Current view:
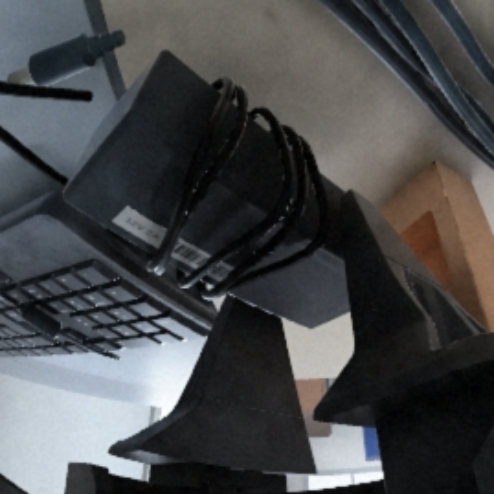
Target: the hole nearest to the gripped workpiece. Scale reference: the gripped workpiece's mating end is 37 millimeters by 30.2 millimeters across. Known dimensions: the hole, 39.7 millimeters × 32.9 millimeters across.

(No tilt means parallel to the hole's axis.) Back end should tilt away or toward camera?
away
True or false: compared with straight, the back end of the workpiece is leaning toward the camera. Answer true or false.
true
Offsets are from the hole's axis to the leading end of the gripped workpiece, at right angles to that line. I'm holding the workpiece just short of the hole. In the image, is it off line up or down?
down
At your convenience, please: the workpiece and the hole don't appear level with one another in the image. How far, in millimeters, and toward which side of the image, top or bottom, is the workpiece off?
Toward the bottom, 8.2 mm
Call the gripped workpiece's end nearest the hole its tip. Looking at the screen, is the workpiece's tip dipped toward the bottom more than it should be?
Yes
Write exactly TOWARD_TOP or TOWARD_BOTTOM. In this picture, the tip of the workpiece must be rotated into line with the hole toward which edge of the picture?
TOWARD_TOP
